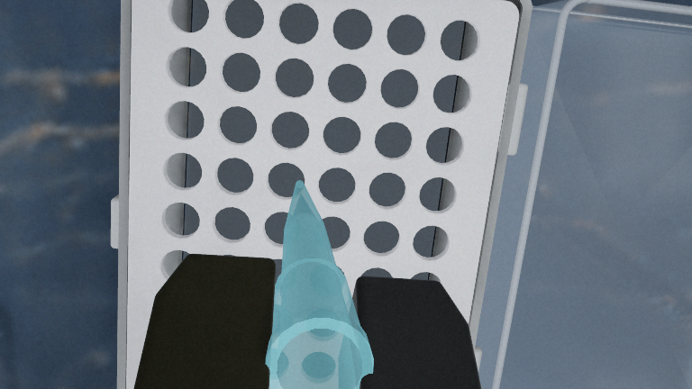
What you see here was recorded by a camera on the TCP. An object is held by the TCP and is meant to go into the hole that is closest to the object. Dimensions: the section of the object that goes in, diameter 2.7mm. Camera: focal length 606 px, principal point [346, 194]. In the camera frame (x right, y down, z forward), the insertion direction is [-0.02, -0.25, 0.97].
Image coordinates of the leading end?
[299, 184]
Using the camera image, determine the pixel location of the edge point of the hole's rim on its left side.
[267, 181]
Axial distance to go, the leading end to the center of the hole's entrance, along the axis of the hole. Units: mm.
Can't tell exactly from nearly end-on: probably 3 to 17 mm. A side view would help.
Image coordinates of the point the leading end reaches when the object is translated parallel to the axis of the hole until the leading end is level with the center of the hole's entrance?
[301, 177]
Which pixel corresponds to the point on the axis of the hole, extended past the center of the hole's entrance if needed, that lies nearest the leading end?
[283, 188]
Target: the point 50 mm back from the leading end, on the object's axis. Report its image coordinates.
[310, 280]
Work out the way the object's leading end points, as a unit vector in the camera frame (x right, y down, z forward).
[-0.10, -0.24, 0.97]
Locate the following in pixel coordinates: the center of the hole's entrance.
[285, 181]
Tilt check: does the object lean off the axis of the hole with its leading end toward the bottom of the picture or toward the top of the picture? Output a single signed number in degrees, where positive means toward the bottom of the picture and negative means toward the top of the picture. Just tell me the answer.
0
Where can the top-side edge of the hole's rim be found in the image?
[285, 162]
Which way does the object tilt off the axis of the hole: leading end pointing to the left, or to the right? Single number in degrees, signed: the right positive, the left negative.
-5
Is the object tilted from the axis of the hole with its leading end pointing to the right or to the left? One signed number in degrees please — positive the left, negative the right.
5
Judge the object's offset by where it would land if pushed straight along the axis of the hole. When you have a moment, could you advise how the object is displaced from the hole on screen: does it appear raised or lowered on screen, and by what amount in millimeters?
Raised, 0.9 mm
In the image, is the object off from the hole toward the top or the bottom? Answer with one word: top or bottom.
top
